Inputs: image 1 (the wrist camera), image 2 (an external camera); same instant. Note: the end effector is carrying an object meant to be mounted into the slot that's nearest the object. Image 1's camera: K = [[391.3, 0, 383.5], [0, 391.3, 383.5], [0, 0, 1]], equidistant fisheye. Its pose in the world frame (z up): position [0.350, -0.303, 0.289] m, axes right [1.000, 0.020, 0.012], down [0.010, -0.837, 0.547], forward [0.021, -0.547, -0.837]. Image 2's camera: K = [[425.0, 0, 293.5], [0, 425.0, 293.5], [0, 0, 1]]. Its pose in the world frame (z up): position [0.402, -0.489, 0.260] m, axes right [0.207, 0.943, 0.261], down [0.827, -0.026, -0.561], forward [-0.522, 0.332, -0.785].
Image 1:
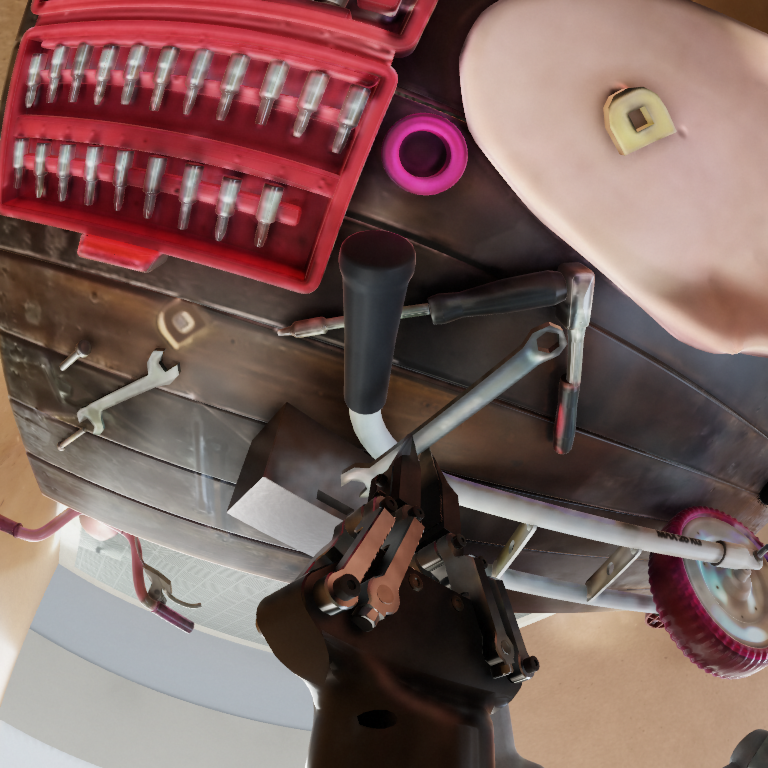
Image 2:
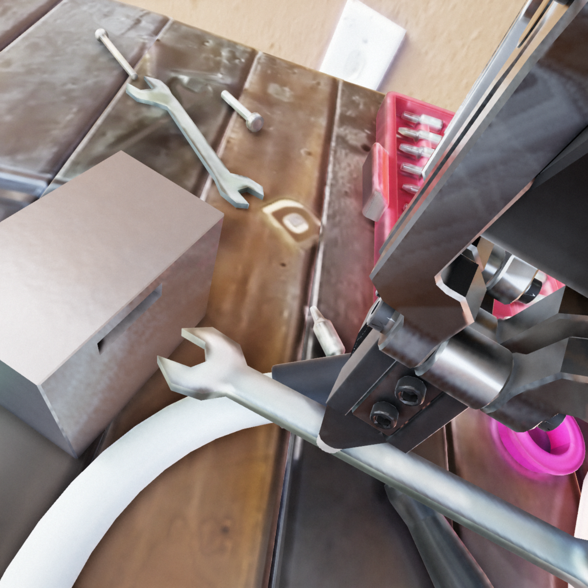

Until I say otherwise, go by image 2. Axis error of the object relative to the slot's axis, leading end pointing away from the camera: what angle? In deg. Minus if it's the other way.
5
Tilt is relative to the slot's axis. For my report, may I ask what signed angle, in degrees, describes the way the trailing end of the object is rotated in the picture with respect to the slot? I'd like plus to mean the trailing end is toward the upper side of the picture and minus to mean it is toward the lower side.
+4°
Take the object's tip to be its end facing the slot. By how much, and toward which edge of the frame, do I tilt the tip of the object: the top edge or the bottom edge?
4° toward the top edge
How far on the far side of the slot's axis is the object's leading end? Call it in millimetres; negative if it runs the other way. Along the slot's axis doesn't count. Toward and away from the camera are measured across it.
2.6
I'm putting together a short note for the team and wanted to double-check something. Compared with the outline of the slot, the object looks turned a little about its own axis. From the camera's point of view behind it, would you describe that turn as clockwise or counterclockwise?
Clockwise
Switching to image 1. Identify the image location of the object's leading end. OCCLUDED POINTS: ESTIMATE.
(350, 489)
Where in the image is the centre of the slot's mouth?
(336, 504)
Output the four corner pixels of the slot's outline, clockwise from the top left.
(317, 489), (354, 509), (353, 519), (316, 498)
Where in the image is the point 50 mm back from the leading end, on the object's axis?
(407, 450)
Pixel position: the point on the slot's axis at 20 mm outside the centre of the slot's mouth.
(356, 489)
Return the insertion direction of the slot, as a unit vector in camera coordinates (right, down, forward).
[-0.68, 0.62, 0.40]
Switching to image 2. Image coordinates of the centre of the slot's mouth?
(132, 317)
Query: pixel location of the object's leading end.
(169, 344)
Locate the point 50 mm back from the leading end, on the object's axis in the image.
(307, 419)
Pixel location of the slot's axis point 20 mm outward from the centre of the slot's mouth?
(183, 351)
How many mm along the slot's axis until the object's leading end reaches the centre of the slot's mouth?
14.4 mm
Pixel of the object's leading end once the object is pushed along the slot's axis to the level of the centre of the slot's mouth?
(133, 320)
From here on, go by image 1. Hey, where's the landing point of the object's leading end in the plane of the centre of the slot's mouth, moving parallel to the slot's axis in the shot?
(335, 500)
